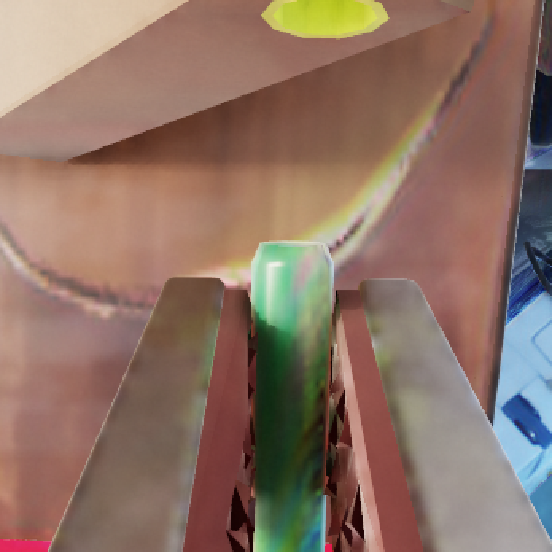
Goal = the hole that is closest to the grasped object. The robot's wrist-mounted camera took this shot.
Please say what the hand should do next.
Swing the grasped object's tail end 8.6° to the near side, pivoting on its leading end. Move the grasped object 2.1 mm right and 2.2 mm to the far side. Then slide it straight in.
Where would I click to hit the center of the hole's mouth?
(325, 17)
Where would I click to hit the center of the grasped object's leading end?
(292, 243)
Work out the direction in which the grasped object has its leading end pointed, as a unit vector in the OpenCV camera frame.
[0.01, -0.96, -0.29]
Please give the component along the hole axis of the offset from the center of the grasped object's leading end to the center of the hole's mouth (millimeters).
18.6 mm
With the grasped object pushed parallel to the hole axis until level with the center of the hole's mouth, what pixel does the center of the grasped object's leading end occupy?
(299, 6)
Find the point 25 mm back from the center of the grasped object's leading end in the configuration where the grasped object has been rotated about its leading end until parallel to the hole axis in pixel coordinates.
(284, 531)
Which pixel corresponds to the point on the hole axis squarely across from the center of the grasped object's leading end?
(317, 245)
